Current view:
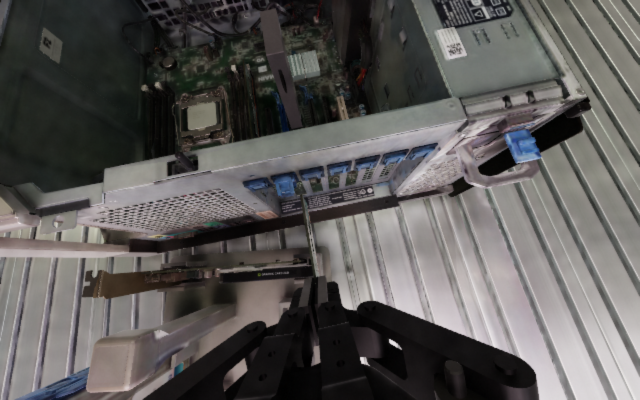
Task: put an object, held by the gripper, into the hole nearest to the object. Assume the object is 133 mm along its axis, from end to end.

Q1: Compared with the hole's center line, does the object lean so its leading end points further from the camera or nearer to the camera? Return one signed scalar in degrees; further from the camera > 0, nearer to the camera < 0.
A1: -1
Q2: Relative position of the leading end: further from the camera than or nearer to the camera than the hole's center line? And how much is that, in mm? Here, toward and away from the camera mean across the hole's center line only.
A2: Nearer, 19 mm
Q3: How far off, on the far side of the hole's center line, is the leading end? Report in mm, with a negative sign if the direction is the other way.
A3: -19
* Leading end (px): (304, 199)
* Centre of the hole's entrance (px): (283, 82)
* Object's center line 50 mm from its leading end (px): (315, 265)
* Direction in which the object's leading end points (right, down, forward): [-0.18, -0.95, 0.24]
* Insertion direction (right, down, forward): [-0.18, -0.95, 0.26]
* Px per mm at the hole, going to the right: 1.0
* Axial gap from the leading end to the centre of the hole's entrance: 134 mm
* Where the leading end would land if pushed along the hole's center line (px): (280, 65)
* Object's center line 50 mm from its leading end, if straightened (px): (315, 265)
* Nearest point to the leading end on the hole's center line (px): (304, 205)
